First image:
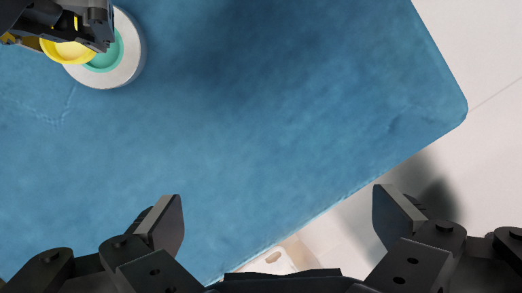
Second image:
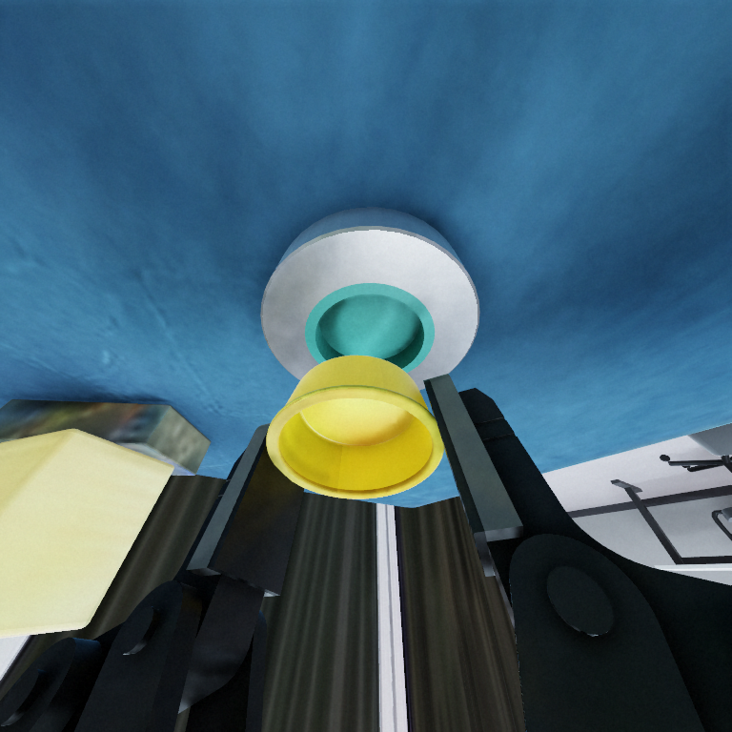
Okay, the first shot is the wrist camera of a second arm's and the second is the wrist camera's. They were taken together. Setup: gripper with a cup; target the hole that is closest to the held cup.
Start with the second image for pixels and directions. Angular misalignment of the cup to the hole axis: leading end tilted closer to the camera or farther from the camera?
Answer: Farther
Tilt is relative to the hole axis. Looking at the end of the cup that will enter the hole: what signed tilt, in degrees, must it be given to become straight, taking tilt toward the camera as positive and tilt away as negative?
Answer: 12.9°
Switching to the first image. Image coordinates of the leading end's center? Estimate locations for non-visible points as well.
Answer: (76, 42)
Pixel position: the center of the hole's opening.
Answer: (97, 46)
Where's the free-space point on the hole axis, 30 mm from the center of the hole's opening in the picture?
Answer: (81, 44)
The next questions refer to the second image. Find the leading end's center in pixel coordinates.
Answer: (358, 406)
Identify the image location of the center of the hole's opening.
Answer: (369, 342)
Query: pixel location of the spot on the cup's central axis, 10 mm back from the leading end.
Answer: (356, 430)
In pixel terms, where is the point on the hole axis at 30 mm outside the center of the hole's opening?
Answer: (370, 401)
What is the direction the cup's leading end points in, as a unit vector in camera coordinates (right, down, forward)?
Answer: [0.00, -0.57, 0.82]
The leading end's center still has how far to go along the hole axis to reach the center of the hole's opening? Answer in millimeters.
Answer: 32.1 mm
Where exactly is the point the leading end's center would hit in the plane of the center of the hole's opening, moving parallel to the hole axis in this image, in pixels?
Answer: (360, 342)
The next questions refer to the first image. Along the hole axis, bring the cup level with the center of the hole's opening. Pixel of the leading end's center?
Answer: (93, 44)
